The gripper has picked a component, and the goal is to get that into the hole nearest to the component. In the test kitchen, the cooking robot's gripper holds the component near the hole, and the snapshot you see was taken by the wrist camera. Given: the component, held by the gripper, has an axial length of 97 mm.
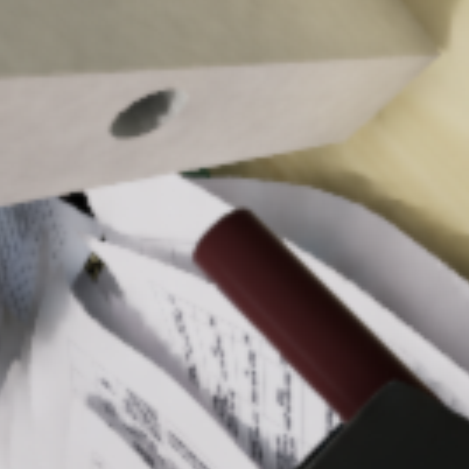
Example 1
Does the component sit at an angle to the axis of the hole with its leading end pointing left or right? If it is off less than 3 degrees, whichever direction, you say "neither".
left
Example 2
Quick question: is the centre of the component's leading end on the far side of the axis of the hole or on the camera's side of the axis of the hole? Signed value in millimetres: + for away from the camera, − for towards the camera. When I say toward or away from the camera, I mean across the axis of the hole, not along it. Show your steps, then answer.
Leading end at [215, 228], hole at [149, 114]
Gap along the axis ≈ 24.1 mm
Pushed straight in, it lands at [139, 98]
Its miss has a component of 18.6 px towards the camera
Scale that way ≈ 2.68 px/mm
Offset = 18.6 / 2.68 = 6.9 mm
Final answer: -6.9
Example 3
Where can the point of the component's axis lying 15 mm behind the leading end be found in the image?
[288, 303]
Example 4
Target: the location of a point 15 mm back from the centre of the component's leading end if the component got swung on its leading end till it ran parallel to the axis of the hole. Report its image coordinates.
[267, 319]
